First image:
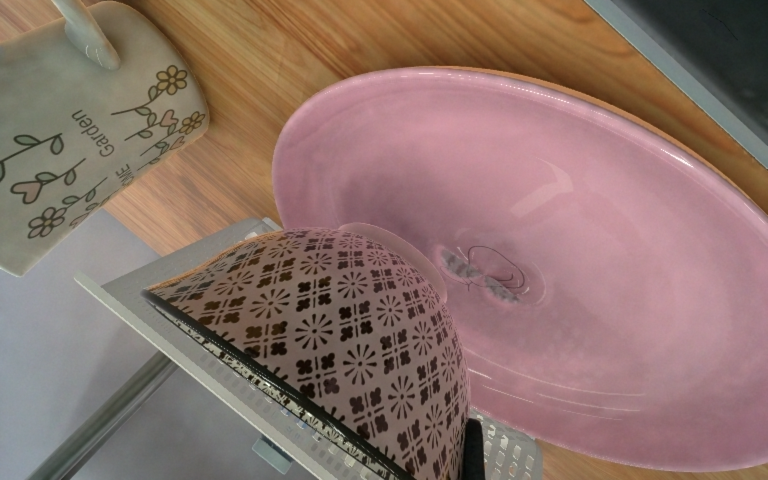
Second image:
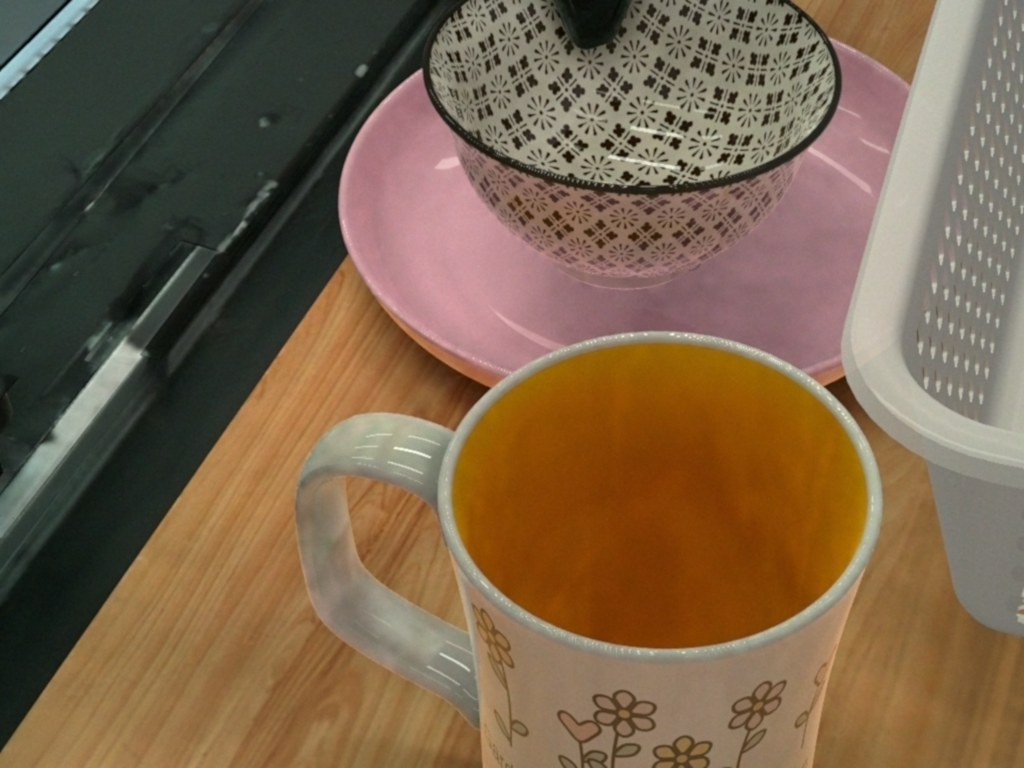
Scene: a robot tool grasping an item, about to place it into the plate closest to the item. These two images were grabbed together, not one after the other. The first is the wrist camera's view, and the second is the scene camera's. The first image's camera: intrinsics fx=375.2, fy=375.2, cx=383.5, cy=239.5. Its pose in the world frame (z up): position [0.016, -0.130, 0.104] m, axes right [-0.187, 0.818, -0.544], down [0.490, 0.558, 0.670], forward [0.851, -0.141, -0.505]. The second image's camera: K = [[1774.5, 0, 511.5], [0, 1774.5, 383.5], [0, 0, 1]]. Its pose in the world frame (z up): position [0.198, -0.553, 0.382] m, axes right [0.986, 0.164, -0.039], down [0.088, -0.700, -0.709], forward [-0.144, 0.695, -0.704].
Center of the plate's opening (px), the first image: [461, 315]
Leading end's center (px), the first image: [389, 267]
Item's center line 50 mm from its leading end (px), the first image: [314, 377]
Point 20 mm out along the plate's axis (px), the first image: [438, 355]
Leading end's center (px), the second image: [620, 236]
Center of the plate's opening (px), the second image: [651, 176]
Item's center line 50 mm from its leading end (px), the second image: [629, 97]
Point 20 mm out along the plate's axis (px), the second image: [652, 125]
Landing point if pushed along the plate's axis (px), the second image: [620, 245]
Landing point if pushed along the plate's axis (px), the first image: [394, 261]

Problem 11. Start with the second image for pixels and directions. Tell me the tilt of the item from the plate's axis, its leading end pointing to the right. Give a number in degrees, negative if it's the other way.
-3

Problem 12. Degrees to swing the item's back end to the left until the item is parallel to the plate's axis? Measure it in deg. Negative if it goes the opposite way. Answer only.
3

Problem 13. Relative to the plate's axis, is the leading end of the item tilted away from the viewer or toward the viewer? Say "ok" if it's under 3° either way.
ok

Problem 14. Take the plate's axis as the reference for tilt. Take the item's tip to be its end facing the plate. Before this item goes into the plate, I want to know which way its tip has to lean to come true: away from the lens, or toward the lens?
Away from the lens

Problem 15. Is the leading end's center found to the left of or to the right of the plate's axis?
Left

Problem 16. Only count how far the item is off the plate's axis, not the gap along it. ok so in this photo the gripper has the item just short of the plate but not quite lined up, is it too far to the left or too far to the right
too far to the left

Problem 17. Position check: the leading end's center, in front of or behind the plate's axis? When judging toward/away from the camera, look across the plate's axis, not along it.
In front
